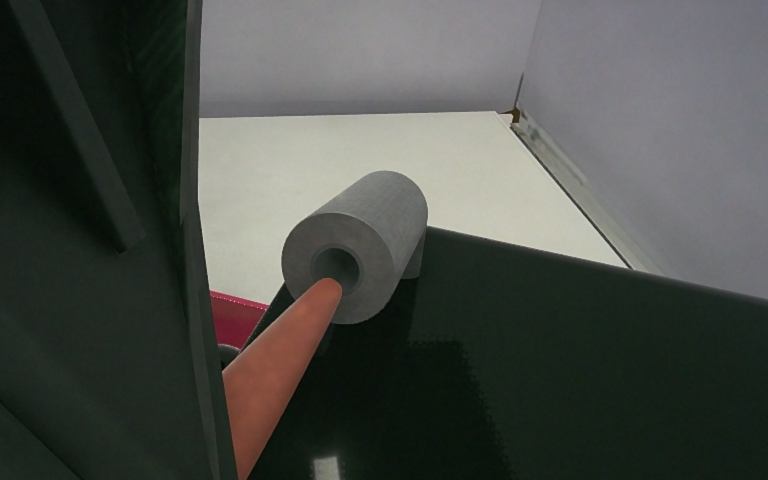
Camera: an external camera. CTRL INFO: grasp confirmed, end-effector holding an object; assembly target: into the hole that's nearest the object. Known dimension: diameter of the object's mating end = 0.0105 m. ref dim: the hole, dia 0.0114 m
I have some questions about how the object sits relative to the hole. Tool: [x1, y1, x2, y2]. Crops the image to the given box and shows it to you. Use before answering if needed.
[230, 180, 410, 360]
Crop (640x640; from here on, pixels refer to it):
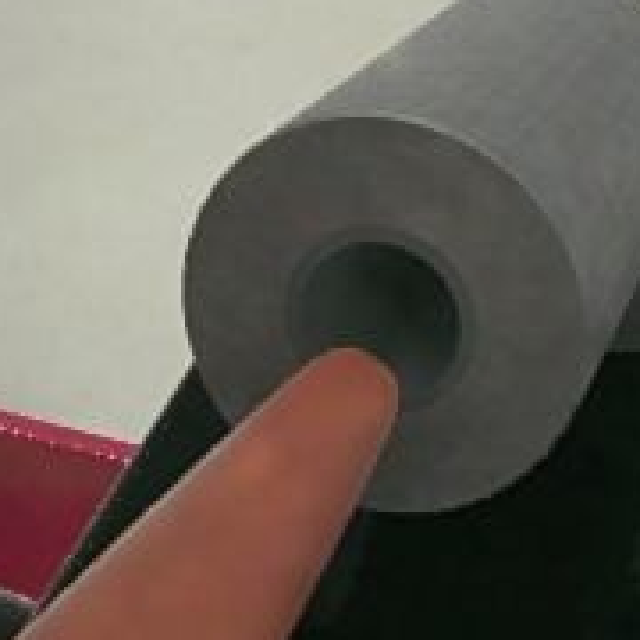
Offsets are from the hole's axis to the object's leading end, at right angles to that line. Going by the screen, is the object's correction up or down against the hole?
The correction is up on the screen.
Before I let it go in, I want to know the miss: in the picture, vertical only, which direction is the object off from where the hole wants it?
Down
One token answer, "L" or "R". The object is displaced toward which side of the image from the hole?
R
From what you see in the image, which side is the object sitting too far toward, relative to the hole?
The right
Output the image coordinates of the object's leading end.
(356, 386)
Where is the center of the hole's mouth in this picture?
(379, 321)
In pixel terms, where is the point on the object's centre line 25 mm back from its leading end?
(208, 582)
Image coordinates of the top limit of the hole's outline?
(377, 241)
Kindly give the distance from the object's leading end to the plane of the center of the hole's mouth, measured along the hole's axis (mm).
9 mm
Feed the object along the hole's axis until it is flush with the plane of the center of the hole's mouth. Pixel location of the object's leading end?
(400, 332)
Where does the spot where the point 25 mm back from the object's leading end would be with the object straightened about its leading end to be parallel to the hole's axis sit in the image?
(200, 580)
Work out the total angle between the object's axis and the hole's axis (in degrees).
1°
